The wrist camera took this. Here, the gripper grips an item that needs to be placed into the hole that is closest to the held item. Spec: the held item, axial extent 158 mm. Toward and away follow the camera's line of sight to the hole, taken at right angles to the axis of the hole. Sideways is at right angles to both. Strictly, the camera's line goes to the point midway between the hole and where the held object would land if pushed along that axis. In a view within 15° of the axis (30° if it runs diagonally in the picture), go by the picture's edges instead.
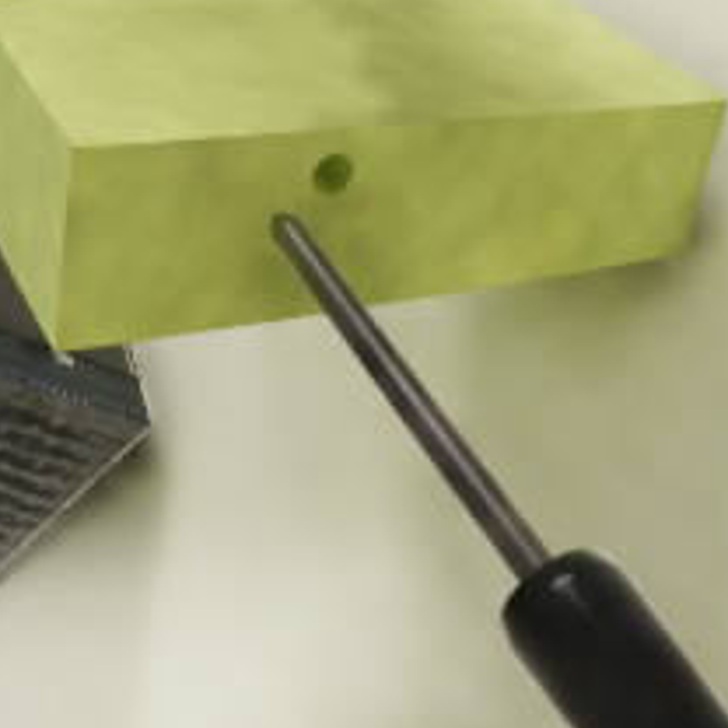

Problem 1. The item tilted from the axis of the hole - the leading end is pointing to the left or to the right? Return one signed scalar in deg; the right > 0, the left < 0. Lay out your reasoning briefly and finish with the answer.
Leading end at (265, 201)
50 mm back along its center line: (471, 482)
If it were straight, that would be at (505, 456)
The difference has a component of 42.0 px to the left
At about 10.83 px/mm, that's 42.0 / 10.83 = 3.9 mm
Its back end leans asin(3.9 / 50) = 4° that way, so its leading end points to the right
=> 4
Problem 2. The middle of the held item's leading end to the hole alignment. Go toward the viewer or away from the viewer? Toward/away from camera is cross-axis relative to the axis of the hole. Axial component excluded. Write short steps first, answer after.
Leading end at (265, 201), hole at (332, 174)
Gap along the axis ≈ 1.9 mm
Pushed straight in, it lands at (258, 194)
Its miss has a component of 38.0 px toward the viewer
Scale that way ≈ 6.18 px/mm
Offset = 38.0 / 6.18 = 6.1 mm
=> away
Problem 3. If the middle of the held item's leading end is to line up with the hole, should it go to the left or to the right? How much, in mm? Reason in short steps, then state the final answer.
Leading end at (265, 201), hole at (332, 174)
Gap along the axis ≈ 1.9 mm
Pushed straight in, it lands at (258, 194)
Its miss has a component of 66.6 px to the left
Scale that way ≈ 8.14 px/mm
Offset = 66.6 / 8.14 = 8.2 mm
=> right, 8.2 mm
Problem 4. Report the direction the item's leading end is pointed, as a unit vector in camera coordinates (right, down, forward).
[-0.41, -0.47, 0.78]
